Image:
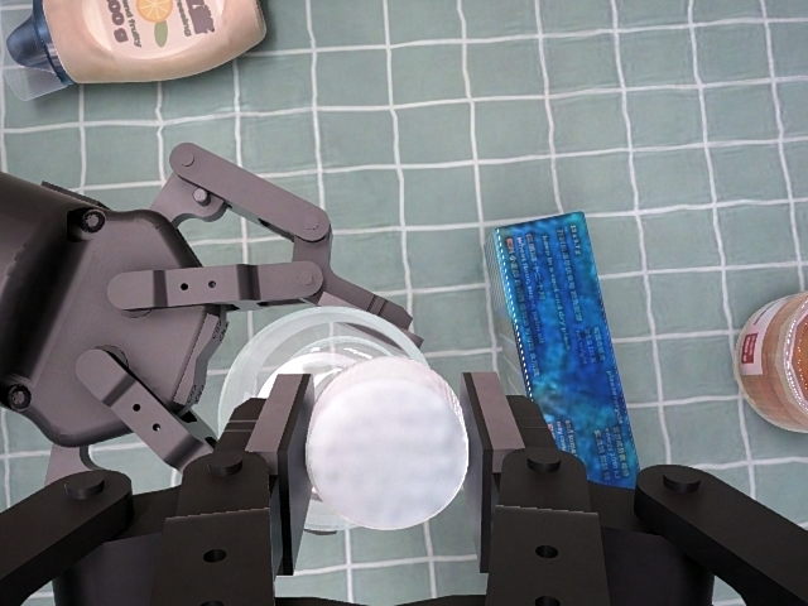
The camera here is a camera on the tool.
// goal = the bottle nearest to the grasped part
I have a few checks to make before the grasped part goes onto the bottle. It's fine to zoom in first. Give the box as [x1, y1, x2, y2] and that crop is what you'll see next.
[120, 126, 600, 606]
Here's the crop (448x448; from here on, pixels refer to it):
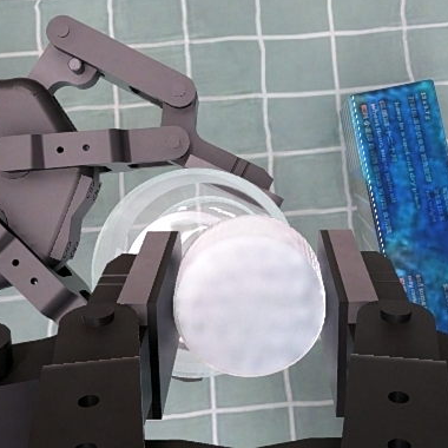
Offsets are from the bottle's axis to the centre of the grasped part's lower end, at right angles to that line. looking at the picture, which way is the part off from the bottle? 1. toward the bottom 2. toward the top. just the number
1
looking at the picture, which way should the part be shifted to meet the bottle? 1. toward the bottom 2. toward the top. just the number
2
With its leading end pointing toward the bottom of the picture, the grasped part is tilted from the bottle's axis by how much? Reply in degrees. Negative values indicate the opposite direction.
-20
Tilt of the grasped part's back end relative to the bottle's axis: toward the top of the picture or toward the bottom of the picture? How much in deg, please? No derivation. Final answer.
down, 20 degrees
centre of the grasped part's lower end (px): x=249, y=282
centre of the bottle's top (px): x=184, y=278
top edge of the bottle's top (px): x=185, y=218
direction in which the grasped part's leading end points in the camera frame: [-0.02, -0.24, 0.97]
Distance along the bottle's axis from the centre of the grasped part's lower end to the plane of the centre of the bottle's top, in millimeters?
Unclear when looking along the axis: roughly 0 to 15 mm. A side view would settle it.
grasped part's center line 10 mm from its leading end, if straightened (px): x=250, y=284
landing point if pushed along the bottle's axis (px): x=249, y=281
